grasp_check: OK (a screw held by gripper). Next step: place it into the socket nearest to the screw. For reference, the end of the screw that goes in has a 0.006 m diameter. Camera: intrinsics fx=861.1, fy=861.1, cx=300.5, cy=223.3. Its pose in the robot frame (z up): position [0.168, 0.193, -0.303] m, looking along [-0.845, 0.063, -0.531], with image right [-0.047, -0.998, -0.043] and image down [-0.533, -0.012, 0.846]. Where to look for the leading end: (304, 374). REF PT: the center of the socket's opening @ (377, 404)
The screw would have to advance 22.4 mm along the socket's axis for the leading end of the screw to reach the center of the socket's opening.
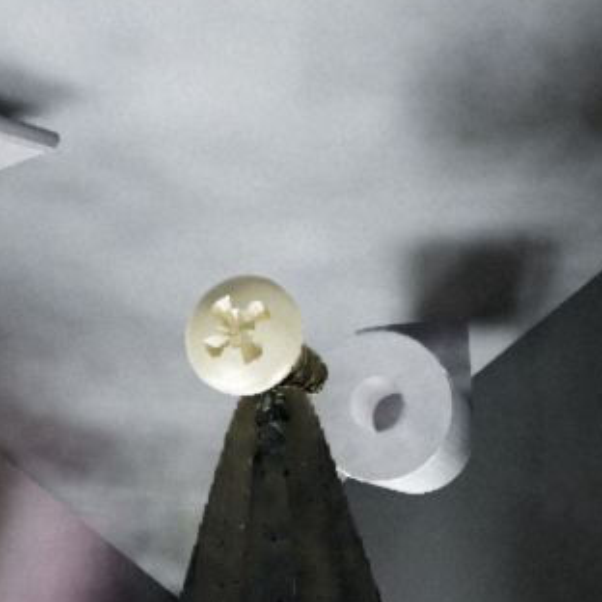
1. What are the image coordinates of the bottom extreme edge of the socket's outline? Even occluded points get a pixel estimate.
(378, 432)

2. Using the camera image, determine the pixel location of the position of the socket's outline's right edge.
(404, 402)

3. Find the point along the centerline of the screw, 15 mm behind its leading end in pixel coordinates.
(271, 352)

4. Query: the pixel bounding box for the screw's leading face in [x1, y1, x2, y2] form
[282, 350, 327, 398]

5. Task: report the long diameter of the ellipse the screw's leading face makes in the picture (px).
48

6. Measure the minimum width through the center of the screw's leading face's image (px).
45

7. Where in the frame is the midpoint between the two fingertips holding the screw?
(275, 400)

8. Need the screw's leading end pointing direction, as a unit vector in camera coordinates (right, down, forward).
[0.25, 0.32, 0.91]

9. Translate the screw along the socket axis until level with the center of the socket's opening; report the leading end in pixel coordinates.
(344, 399)

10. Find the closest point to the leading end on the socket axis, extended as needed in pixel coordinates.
(343, 379)

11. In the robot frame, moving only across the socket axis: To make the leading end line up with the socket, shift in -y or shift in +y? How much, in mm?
5 mm -y

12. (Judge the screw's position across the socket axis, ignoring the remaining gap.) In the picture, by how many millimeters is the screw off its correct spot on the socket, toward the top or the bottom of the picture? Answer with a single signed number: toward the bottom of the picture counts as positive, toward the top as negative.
-1 mm

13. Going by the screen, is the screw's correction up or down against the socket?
The correction is down on the screen.

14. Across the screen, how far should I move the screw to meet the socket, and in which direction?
5 mm to the right

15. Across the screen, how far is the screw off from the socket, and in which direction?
5 mm to the left

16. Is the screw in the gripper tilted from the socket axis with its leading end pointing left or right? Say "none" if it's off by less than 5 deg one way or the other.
none

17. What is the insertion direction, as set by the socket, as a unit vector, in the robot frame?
[-0.95, -0.22, -0.22]

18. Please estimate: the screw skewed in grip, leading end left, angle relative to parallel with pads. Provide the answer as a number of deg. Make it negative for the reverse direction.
-15

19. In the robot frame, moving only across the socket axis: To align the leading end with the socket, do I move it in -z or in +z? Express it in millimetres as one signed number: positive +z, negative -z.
1

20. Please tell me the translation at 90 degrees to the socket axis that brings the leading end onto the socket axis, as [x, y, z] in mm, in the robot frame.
[0.9, -4.9, 0.9]
